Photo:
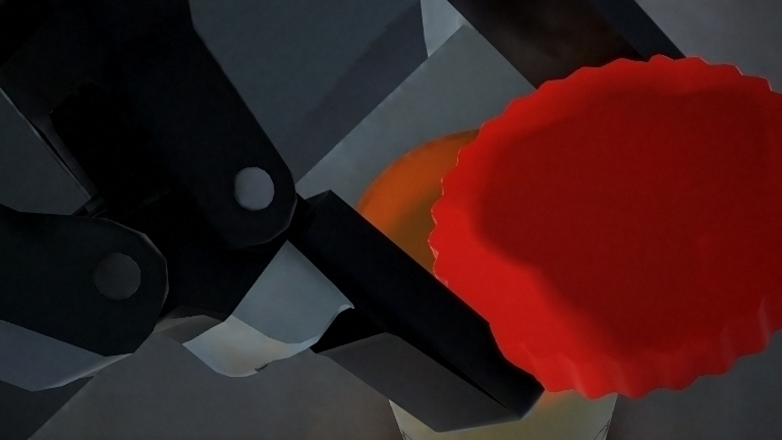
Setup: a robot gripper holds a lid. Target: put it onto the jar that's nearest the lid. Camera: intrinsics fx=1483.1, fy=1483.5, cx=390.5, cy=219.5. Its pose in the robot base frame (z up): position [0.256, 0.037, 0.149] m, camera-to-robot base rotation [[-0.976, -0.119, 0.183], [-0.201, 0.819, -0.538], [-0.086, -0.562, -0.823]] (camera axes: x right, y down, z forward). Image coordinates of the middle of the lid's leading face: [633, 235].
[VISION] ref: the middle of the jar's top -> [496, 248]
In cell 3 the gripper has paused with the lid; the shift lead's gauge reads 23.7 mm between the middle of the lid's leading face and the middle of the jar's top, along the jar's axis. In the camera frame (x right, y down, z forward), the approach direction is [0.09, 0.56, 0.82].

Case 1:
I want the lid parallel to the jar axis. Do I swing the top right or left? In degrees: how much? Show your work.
Lower end at [633, 235]
10 mm back along its center line: [617, 183]
If it were straight, that would be at [637, 189]
The difference has a component of 19.7 px left
At about 8.31 px/mm, that's 19.7 / 8.31 = 2.4 mm
Its top leans asin(2.4 / 10) = 14° that way, so its lower end points right
Answer: 14° right
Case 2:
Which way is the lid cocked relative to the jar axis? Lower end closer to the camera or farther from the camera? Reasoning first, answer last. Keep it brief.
If it were straight, the lid would be seen about 34° from end-on
It's seen about 41° from end-on
Its top leans 41 - 34 = 7° farther from the camera, so its lower end points closer to the camera
Answer: Closer
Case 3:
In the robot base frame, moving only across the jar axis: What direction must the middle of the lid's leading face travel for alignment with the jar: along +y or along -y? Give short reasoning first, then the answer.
Move right ≈ -18.5 mm, along [-0.99, -0.13, 0.00]
Move farther from the camera ≈ 13.1 mm, along [0.13, -0.99, 0.00]
y: -18.5 × -0.13 + 13.1 × -0.99 = -10.6 mm
Answer: -y
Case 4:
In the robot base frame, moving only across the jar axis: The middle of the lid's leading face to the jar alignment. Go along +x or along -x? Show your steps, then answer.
Move right ≈ -18.5 mm, along [-0.99, -0.13, 0.00]
Move farther from the camera ≈ 13.1 mm, along [0.13, -0.99, 0.00]
x: -18.5 × -0.99 + 13.1 × 0.13 = 20.0 mm
Answer: +x
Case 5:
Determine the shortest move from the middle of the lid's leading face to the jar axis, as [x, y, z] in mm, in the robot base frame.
[20.1, -10.7, 0.0]
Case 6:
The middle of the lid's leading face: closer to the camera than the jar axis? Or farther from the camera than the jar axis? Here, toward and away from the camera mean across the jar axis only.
Closer
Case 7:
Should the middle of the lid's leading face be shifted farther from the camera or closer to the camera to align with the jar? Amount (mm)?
13.1 mm farther
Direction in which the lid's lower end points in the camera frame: [0.31, 0.64, 0.70]
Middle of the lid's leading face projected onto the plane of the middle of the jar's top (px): [625, 328]
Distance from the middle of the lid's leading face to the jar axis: 22.7 mm
